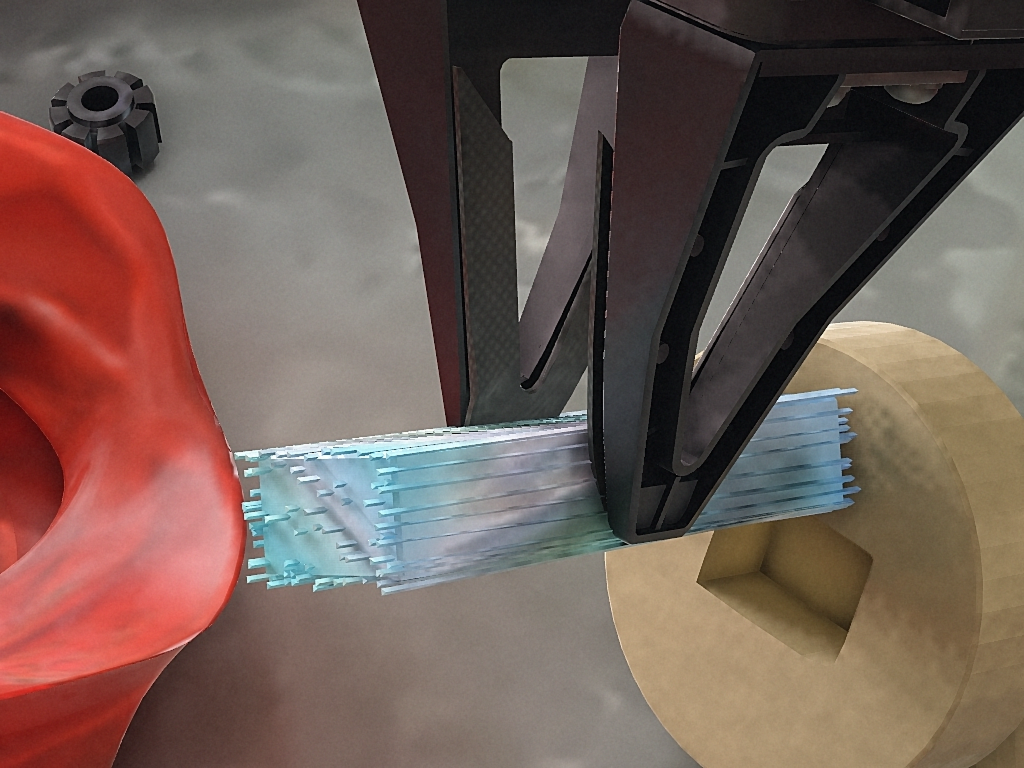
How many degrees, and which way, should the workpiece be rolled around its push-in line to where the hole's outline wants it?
29° clockwise.

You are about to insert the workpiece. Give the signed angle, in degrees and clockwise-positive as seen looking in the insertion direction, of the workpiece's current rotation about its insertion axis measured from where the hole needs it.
-29°

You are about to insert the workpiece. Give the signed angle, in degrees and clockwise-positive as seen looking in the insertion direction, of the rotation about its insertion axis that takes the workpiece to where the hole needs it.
+29°

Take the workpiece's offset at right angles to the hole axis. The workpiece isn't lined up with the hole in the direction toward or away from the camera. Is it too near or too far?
Too near

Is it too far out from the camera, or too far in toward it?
Too far in toward the camera, 6.1 mm.

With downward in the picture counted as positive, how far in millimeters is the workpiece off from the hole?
-16.7 mm

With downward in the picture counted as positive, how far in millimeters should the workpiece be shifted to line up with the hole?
+16.7 mm

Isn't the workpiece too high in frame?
Yes

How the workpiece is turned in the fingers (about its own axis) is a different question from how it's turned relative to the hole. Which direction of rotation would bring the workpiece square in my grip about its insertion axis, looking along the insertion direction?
Clockwise
